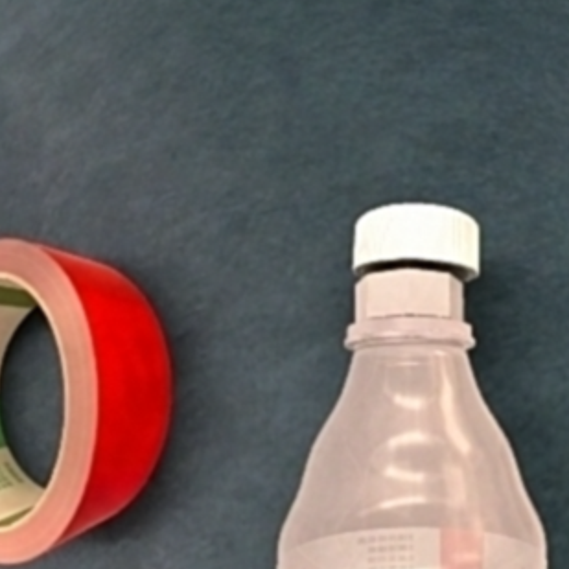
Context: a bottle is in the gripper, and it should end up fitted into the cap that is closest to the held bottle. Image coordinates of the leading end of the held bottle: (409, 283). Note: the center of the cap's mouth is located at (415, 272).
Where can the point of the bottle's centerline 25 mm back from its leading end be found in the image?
(409, 381)
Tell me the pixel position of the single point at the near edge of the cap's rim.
(416, 260)
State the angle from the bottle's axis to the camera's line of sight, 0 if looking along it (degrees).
75
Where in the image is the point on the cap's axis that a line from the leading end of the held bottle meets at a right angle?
(415, 285)
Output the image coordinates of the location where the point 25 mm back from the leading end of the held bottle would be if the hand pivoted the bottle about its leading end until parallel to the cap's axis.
(406, 381)
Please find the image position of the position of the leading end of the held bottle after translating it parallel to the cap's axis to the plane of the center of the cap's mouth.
(409, 270)
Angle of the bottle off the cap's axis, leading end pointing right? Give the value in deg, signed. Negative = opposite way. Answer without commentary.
-2
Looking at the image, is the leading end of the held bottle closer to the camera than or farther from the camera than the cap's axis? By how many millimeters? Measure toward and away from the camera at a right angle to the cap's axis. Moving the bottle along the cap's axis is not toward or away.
Hard to tell from this view: probably between 6.0 mm closer and 4.0 mm farther. A closer look or another angle would help.
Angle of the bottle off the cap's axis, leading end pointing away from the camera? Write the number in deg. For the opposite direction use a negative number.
+4
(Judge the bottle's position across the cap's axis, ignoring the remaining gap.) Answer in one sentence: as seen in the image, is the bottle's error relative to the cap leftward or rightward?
Its error is leftward.
